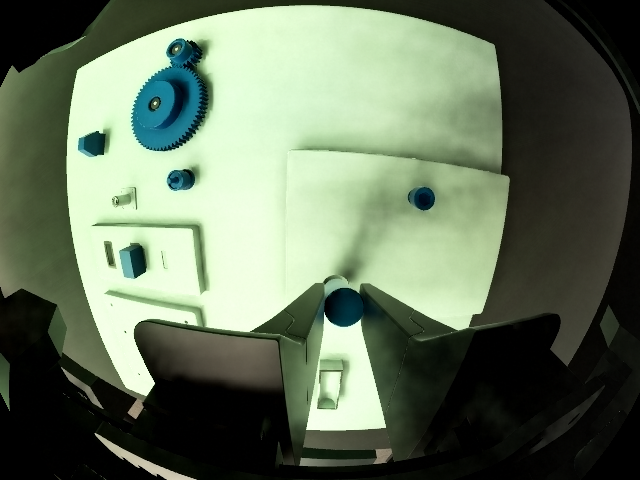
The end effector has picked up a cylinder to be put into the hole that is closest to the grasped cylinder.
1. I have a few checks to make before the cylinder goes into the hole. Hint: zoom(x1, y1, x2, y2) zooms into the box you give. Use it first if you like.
zoom(270, 210, 440, 380)
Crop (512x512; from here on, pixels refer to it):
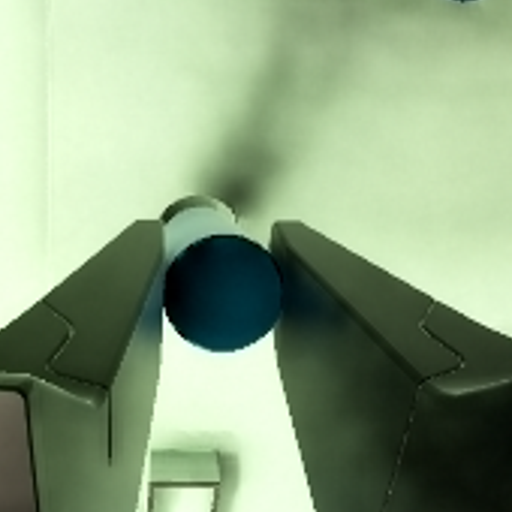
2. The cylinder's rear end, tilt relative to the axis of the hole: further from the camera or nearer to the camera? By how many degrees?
20° nearer
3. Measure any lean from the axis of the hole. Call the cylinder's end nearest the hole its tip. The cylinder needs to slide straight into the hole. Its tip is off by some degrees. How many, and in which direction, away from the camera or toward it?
20 degrees, away from the camera.
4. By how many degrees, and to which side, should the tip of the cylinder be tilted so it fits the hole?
3° to the right
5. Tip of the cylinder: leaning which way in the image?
Left
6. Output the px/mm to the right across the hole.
4.8
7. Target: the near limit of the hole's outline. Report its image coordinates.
x=192, y=196
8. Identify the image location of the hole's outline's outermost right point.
x=237, y=228
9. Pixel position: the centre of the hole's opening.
x=196, y=233
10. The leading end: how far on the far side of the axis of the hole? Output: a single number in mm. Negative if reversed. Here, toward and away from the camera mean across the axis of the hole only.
-1
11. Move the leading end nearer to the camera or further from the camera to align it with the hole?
Further
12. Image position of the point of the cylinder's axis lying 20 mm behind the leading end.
x=207, y=261
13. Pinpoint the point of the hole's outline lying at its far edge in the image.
x=201, y=268
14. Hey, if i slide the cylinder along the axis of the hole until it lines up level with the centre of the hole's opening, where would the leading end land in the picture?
x=198, y=228
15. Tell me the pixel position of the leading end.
x=200, y=247
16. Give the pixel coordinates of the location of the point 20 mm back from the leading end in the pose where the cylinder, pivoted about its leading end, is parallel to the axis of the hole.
x=206, y=300
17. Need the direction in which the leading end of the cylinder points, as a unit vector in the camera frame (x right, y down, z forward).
[0.01, 0.09, 1.00]
